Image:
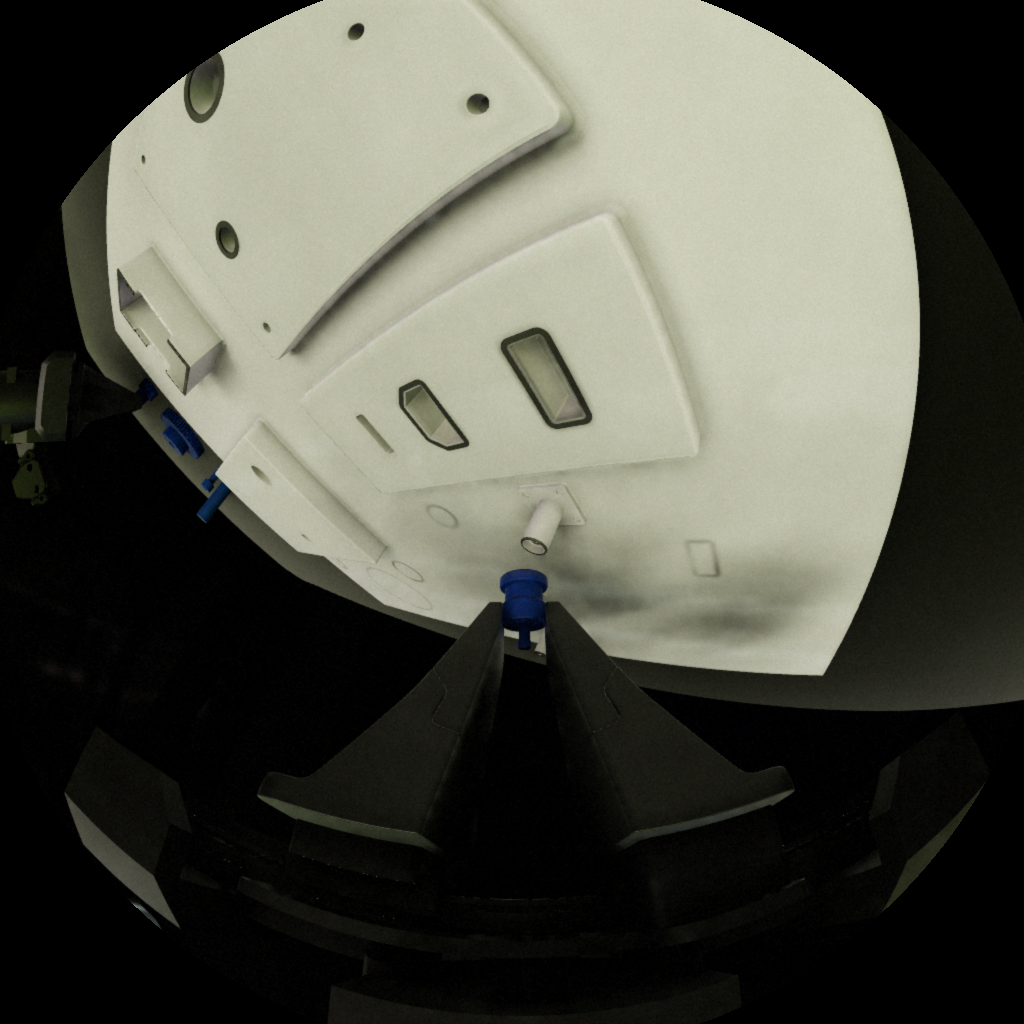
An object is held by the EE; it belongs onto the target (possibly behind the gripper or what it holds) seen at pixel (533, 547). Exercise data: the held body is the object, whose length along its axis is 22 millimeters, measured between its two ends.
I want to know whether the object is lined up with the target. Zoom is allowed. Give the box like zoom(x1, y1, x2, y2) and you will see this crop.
zoom(430, 540, 590, 700)
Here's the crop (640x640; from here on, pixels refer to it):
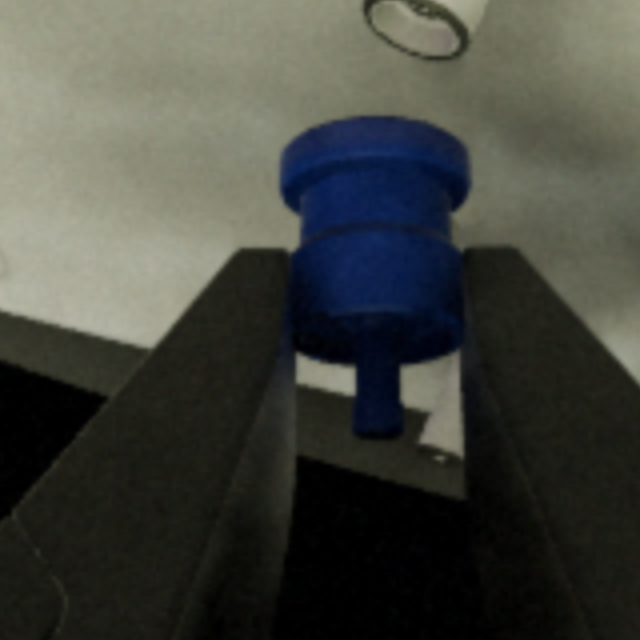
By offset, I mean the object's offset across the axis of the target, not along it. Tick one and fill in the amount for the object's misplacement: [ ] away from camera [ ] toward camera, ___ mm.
Away from camera, 8.5 mm
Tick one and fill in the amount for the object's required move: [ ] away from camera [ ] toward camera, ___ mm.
Toward camera, 8.5 mm
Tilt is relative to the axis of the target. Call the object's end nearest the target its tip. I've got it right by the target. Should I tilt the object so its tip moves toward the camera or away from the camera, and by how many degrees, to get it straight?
Tip toward the camera, 5°
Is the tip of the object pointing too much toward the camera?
No
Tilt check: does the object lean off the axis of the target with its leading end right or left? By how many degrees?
22° left
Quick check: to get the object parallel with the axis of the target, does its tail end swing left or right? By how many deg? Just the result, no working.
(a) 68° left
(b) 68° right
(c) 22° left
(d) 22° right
c
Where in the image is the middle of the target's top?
(413, 29)
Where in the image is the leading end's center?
(374, 156)
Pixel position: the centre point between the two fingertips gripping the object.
(393, 278)
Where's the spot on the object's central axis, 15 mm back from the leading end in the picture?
(377, 344)
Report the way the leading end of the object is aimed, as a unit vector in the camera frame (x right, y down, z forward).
[0.00, -0.81, 0.59]
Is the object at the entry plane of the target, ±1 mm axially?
no
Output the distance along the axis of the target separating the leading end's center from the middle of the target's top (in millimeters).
6.8
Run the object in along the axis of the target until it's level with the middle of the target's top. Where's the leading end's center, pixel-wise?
(407, 82)
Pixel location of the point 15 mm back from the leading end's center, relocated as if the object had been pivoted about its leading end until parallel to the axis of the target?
(295, 330)
